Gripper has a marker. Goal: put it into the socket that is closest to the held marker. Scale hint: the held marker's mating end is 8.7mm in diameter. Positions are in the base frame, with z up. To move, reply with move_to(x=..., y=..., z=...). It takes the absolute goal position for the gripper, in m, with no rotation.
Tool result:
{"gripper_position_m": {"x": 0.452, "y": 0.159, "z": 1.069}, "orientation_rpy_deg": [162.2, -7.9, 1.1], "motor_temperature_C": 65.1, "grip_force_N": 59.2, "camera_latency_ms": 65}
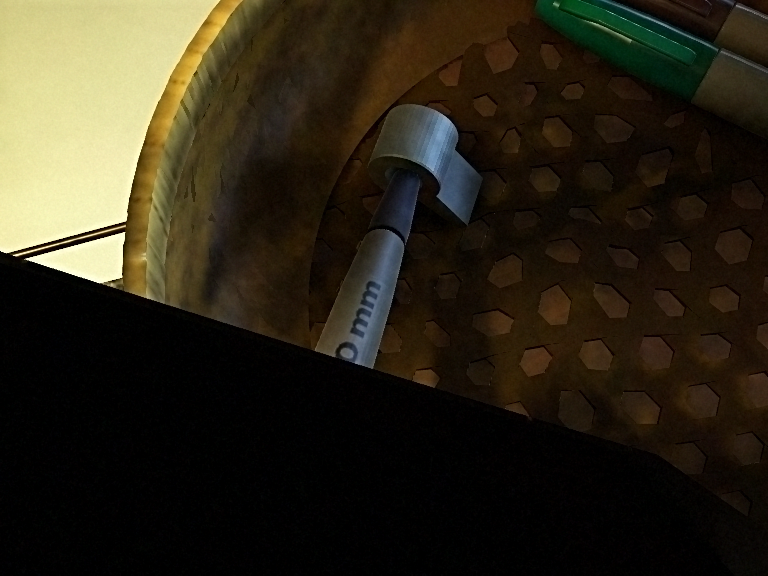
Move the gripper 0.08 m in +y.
move_to(x=0.452, y=0.239, z=1.069)
